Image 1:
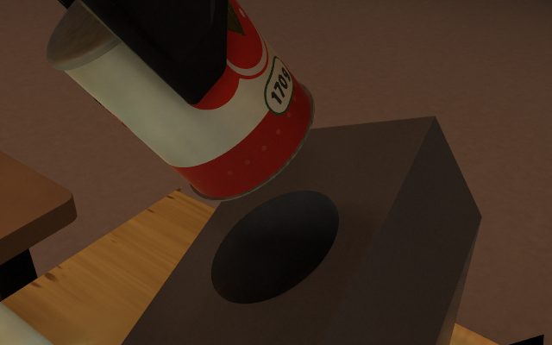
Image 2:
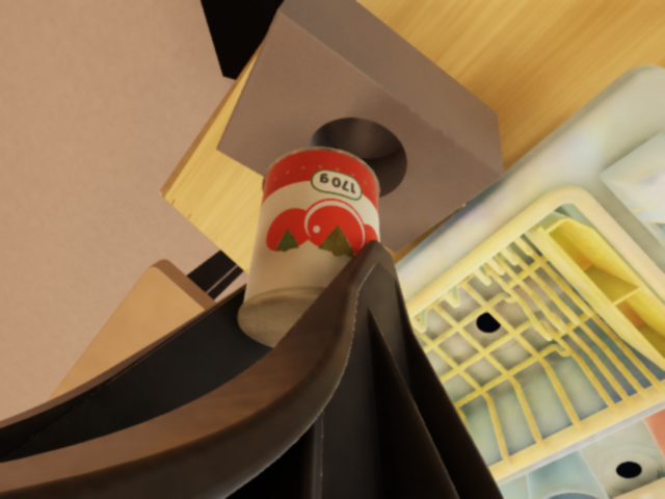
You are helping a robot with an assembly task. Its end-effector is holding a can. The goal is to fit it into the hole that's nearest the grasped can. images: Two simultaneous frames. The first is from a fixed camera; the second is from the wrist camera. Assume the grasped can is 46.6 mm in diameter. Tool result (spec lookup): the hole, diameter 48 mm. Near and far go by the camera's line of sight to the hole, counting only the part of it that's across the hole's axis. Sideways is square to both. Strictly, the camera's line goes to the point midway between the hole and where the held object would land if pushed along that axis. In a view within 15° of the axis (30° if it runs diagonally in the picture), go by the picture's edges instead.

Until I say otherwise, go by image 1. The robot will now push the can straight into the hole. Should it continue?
Not yet. Tilt the can's rear end 7 degrees right and 8 degrees to the far side, pivoting on its leading end. Shift the can 13.3 mm left and 4.2 mm to the near side. Then slide it straight in.
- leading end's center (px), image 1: (248, 137)
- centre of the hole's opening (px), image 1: (272, 242)
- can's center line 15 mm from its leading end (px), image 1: (219, 106)
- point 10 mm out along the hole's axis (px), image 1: (257, 222)
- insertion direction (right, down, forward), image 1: [0.49, 0.71, 0.51]
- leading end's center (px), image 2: (321, 192)
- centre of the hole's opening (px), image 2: (355, 163)
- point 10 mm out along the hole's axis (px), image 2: (352, 176)
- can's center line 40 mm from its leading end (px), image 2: (315, 279)
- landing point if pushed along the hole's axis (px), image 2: (337, 141)
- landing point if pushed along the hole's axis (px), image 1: (300, 213)
